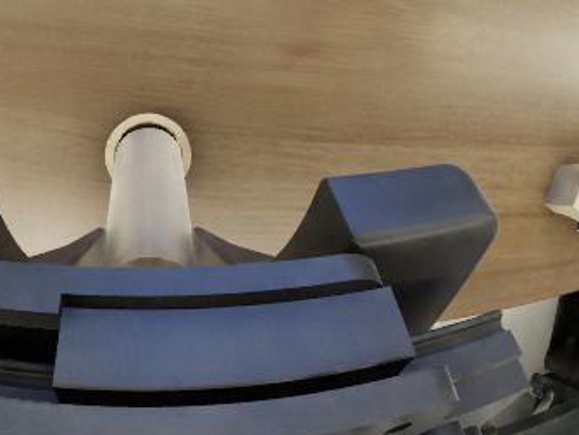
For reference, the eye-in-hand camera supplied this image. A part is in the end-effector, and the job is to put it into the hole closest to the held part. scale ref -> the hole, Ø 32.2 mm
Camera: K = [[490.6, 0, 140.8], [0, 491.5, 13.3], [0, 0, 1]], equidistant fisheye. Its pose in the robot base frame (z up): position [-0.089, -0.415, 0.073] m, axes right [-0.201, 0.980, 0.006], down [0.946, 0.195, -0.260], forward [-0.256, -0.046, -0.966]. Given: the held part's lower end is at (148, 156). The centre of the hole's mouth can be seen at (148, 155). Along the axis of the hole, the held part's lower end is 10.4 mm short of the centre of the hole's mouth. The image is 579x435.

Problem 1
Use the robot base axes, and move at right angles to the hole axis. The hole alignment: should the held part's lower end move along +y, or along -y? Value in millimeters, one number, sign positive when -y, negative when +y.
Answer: 0
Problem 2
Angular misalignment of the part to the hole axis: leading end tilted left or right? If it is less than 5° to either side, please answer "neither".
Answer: neither
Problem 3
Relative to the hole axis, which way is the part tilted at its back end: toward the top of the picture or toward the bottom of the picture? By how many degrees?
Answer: 26° down
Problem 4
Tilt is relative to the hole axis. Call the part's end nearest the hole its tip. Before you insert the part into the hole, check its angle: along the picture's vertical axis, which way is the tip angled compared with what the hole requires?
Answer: Up
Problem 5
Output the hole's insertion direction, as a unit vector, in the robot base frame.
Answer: [0.00, 0.00, -1.00]
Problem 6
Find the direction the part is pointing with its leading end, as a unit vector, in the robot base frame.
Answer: [-0.43, -0.08, -0.90]
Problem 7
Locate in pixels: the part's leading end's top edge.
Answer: (148, 127)
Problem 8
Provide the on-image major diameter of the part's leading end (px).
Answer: 65
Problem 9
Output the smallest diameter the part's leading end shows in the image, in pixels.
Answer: 57
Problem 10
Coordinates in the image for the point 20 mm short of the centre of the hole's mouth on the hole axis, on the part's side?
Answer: (149, 157)
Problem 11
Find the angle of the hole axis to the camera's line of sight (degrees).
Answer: 2
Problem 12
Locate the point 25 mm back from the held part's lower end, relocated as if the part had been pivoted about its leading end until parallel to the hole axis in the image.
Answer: (149, 158)
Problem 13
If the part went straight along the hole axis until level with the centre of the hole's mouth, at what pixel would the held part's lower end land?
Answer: (148, 156)
